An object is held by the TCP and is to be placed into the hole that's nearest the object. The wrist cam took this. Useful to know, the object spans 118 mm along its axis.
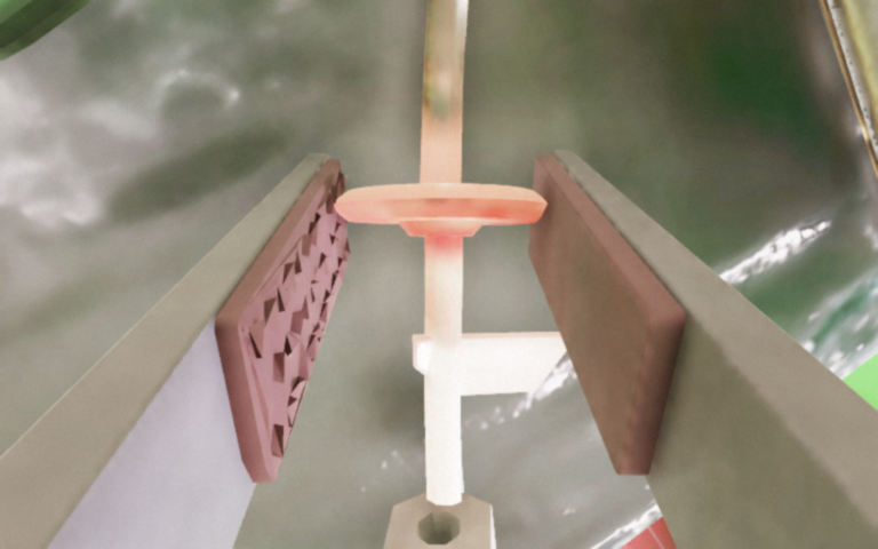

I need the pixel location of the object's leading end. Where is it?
[443, 497]
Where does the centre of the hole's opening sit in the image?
[438, 527]
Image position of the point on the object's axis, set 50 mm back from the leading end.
[446, 228]
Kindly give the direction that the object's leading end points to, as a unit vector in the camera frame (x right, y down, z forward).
[-0.01, 1.00, 0.06]
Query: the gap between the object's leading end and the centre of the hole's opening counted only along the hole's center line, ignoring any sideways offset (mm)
7 mm
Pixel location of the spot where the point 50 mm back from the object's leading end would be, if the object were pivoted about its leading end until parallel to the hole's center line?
[408, 239]
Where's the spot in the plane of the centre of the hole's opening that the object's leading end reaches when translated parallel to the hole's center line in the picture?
[447, 526]
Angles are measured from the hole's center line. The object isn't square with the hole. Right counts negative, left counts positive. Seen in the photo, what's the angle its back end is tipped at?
-8.3°
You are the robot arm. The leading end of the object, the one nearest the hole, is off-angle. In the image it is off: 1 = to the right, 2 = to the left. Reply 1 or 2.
2
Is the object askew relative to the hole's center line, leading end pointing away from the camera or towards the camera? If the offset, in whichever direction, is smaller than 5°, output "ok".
Towards
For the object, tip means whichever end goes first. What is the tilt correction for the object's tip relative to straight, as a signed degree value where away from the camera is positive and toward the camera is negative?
+14.7°
